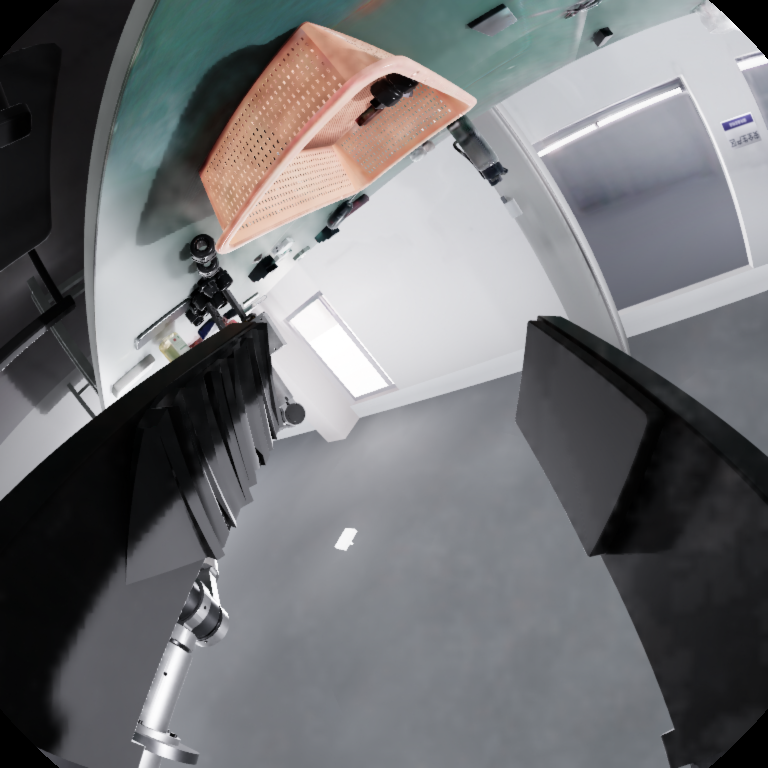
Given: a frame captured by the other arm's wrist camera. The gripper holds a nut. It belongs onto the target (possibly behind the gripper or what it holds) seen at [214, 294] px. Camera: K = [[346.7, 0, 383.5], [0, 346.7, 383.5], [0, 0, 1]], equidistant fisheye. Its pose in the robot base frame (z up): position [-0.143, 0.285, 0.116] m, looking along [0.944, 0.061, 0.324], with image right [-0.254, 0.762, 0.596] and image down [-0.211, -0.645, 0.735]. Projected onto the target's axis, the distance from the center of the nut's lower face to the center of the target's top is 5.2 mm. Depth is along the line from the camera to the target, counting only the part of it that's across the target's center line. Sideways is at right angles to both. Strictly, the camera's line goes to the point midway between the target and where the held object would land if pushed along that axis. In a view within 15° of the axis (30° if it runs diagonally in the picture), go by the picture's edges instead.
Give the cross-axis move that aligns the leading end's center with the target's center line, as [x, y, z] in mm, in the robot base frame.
[-7.4, -0.8, 0.0]
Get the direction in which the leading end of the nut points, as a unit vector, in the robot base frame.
[0.12, 0.09, -0.99]
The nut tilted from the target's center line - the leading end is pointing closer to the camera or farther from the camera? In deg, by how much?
6.0 degrees farther
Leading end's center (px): (217, 295)
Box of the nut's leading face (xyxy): [210, 290, 224, 301]
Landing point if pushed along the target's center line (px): (215, 294)
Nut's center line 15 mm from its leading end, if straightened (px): (221, 300)
